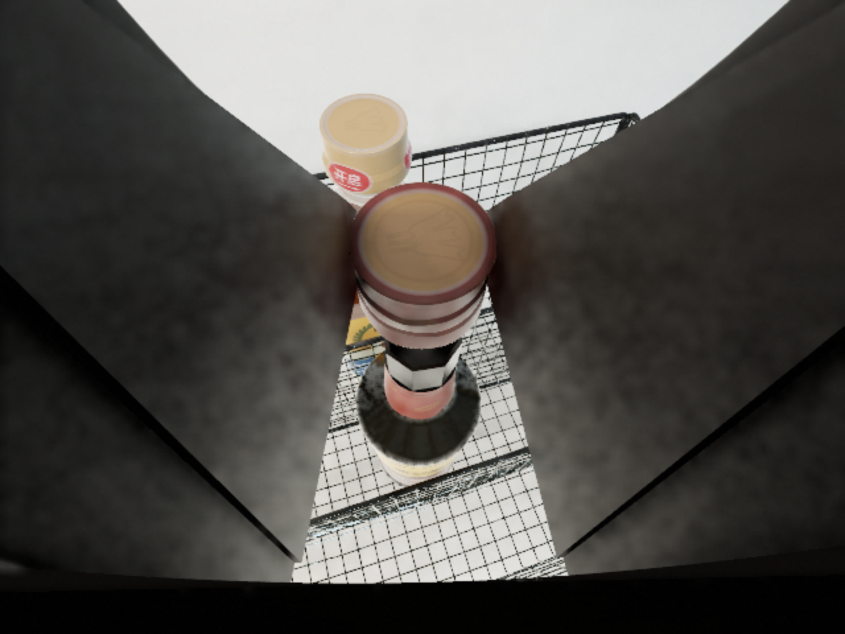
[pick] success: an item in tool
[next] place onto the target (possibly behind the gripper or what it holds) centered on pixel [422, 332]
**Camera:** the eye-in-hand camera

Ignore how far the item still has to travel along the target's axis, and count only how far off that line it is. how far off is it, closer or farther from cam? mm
closer, 2.5 mm

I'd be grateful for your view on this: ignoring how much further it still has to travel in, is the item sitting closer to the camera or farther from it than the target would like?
closer

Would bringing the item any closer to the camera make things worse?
Yes
